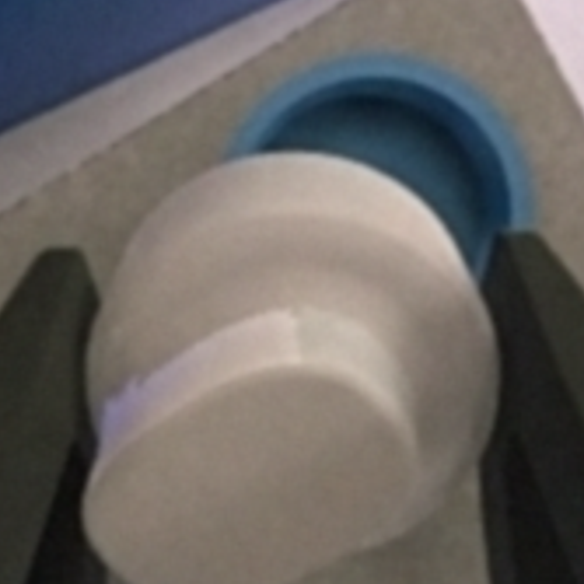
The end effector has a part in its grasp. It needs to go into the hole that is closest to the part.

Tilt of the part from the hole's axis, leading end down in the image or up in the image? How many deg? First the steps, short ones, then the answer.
Leading end at x=288, y=327
20 mm back along its center line: x=291, y=447
If it were straight, that would be at x=291, y=355
The difference has a component of 95.2 px down in the image
At about 13.58 px/mm, that's 95.2 / 13.58 = 7.0 mm
Its back end leans asin(7.0 / 20) = 20° that way, so its leading end points up in the image
Final answer: up, 20 degrees
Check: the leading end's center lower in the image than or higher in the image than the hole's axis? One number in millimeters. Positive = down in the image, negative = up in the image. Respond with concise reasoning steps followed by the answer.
Leading end at x=288, y=327, hole at x=371, y=218
Gap along the axis ≈ 32.9 mm
Pushed straight in, it lands at x=286, y=303
Its miss has a component of 85.4 px down in the image
Scale that way ≈ 7.69 px/mm
Offset = 85.4 / 7.69 = 11.1 mm
Final answer: +11.1
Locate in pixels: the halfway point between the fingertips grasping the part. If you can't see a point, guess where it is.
x=286, y=280
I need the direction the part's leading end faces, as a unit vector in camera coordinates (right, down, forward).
[0.05, -0.45, 0.89]
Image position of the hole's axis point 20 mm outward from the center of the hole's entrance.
x=390, y=213
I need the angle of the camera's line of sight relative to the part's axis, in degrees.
26 degrees
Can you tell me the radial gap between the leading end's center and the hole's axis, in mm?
15.6 mm
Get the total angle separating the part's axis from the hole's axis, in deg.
21 degrees
